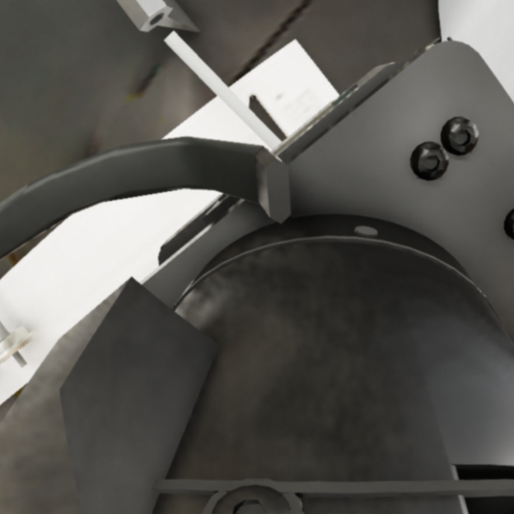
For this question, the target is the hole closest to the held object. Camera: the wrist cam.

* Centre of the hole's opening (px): [156, 19]
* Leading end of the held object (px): [168, 35]
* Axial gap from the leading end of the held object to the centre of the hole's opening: 7.1 mm
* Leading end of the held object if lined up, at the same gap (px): [169, 35]
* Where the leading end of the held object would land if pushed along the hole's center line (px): [156, 19]

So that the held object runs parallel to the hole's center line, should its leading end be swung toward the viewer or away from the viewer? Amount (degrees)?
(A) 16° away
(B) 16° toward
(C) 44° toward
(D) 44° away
A

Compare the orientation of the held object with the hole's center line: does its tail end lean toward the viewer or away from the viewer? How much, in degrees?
Away, 16°

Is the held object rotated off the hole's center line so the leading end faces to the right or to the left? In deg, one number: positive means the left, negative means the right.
5

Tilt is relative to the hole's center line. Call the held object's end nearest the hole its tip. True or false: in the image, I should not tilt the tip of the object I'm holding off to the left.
True
